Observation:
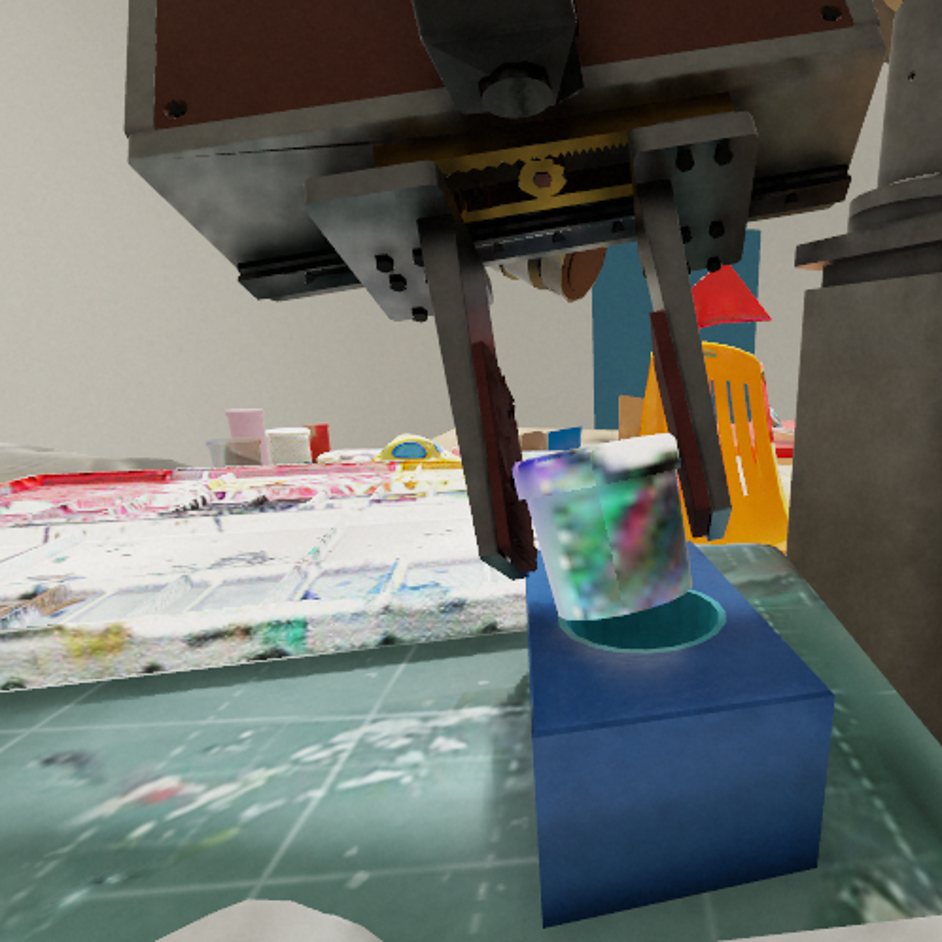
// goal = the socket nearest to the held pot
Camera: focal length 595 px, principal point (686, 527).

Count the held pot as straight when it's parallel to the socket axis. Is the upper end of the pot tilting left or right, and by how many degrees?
Left, 11.6 degrees

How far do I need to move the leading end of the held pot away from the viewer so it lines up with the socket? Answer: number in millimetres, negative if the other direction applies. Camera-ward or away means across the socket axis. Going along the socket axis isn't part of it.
0.4

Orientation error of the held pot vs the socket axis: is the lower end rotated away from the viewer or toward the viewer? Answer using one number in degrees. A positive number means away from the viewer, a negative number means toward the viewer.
-10.1

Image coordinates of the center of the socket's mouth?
(642, 613)

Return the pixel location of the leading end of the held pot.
(626, 597)

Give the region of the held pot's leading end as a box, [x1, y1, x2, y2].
[558, 578, 693, 620]

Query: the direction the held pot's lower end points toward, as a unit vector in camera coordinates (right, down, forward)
[0.19, 0.97, 0.12]

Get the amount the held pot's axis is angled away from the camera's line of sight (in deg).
77.7

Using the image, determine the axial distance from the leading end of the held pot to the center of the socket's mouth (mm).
3.8

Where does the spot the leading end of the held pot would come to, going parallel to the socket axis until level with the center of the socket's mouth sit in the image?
(626, 614)
